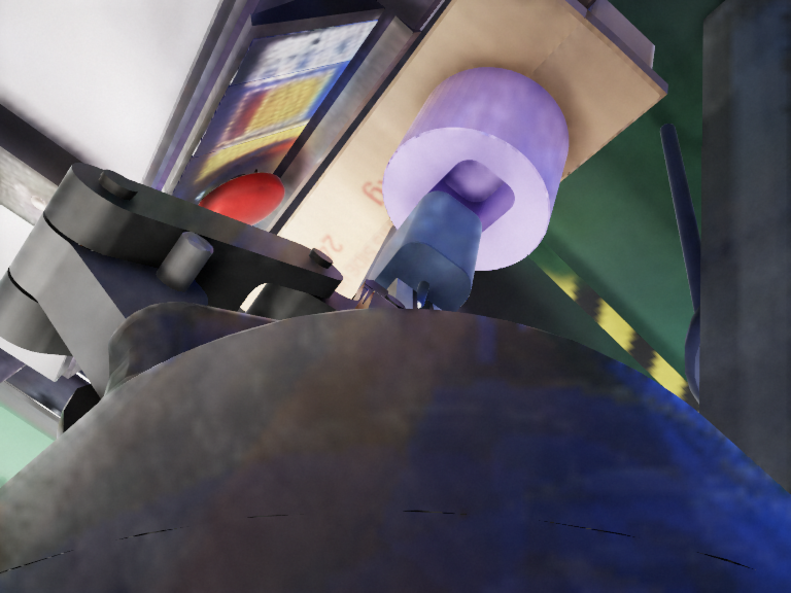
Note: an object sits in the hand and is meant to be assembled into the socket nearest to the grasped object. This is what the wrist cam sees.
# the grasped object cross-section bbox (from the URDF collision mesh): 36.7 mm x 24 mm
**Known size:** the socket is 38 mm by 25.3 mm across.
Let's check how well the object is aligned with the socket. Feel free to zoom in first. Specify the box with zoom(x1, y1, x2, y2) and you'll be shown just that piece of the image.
zoom(340, 50, 640, 350)
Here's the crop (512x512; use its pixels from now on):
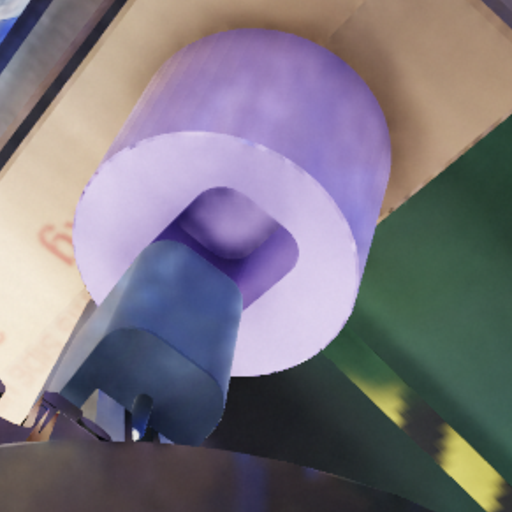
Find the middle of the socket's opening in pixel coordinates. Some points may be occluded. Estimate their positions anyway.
(210, 265)
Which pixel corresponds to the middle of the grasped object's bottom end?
(155, 326)
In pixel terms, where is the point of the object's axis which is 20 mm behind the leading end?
(141, 366)
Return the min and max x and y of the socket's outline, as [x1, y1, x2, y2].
[128, 188, 298, 335]
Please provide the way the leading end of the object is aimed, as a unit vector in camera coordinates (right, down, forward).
[0.18, -0.45, 0.88]
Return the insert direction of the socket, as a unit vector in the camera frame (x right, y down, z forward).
[0.32, -0.67, 0.67]
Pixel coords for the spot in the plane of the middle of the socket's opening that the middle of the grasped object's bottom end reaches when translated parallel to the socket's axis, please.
(180, 273)
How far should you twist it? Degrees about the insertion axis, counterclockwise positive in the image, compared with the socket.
-4
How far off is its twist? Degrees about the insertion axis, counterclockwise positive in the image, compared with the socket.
+4
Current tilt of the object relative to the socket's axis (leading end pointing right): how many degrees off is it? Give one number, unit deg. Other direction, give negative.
-2
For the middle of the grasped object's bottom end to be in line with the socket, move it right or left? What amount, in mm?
5.2 mm right
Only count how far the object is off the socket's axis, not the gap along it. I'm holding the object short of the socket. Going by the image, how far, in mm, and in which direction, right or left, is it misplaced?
5.2 mm, left
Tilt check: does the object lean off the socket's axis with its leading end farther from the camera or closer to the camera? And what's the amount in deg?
19° farther
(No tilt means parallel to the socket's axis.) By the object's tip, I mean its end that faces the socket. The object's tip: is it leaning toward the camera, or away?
away
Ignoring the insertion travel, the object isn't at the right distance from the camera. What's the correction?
Bring it closer to the camera.
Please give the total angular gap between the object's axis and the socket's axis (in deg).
19
